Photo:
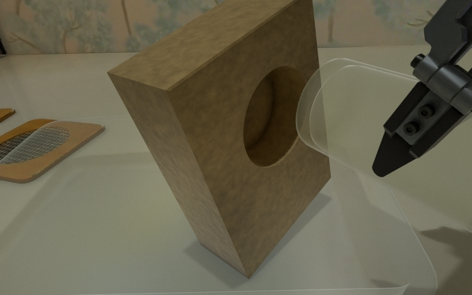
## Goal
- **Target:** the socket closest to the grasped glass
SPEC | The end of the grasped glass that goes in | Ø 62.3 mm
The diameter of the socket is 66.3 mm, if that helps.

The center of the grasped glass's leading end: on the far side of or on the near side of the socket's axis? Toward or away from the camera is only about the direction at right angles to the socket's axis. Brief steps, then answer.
Leading end at (325, 102), socket at (278, 118)
Gap along the axis ≈ 11.8 mm
Pushed straight in, it lands at (310, 99)
Its miss has a component of 25.4 px to the far side
Scale that way ≈ 0.79 px/mm
Offset = 25.4 / 0.79 = 32.2 mm
So: far side
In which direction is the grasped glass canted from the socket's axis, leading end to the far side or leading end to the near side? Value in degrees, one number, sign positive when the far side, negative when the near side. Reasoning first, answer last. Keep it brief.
If it were straight, the grasped glass would be seen about 63° from end-on
It's seen about 56° from end-on
Its rear end leans 63 - 56 = 7° to the near side, so its leading end points to the far side
So: 7
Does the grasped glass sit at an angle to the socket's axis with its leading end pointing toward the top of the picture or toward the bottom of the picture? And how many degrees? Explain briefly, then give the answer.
Leading end at (325, 102)
50 mm back along its center line: (392, 129)
If it were straight, that would be at (400, 120)
The difference has a component of 11.2 px toward the bottom of the picture
At about 1.74 px/mm, that's 11.2 / 1.74 = 6.4 mm
Its rear end leans asin(6.4 / 50) = 7° that way, so its leading end points toward the top of the picture
So: 7° up
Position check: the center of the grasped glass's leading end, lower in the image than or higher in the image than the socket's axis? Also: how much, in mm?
17.6 mm higher
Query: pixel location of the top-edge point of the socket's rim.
(292, 67)
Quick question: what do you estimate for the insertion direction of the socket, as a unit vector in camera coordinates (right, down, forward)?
[-0.72, -0.29, 0.63]
